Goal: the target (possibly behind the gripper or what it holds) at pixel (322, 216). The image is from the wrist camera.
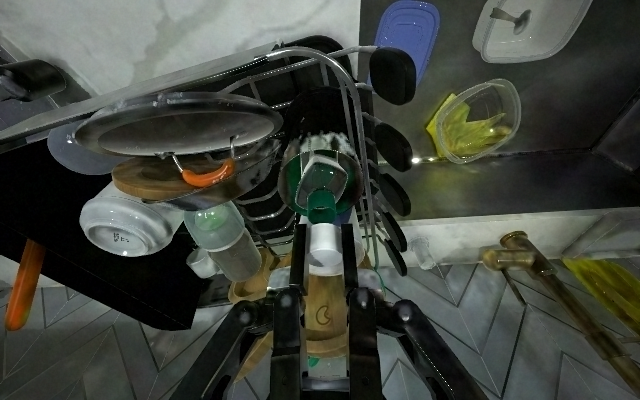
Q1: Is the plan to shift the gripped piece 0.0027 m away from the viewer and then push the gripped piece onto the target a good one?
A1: Not yet. That move goes the wrong way. Tilt the gripped piece's rear end 6° toward the viewer, pivoting on its leading end. Move the gripped piece 0.0027 m toward the viewer. Then push it straight on.
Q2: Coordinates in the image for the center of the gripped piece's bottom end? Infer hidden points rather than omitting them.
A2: (323, 233)
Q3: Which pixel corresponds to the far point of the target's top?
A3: (322, 226)
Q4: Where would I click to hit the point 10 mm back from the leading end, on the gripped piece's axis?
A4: (323, 247)
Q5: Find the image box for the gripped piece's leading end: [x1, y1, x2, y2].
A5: [305, 222, 341, 242]
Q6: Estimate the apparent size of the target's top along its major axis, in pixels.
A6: 29
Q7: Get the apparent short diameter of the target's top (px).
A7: 20
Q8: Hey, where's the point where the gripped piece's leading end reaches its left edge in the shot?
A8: (305, 234)
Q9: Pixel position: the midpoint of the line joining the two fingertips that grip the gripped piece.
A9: (323, 232)
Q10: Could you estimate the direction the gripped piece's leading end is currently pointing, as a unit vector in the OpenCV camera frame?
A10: [-0.01, -0.74, 0.67]
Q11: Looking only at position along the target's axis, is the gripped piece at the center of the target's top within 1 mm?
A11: No
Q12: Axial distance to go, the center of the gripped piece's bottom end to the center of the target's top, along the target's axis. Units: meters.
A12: 0.0131 m
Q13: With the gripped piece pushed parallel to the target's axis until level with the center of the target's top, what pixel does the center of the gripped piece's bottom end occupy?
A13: (322, 218)
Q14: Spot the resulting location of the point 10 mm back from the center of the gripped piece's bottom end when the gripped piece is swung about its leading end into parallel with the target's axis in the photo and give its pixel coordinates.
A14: (324, 246)
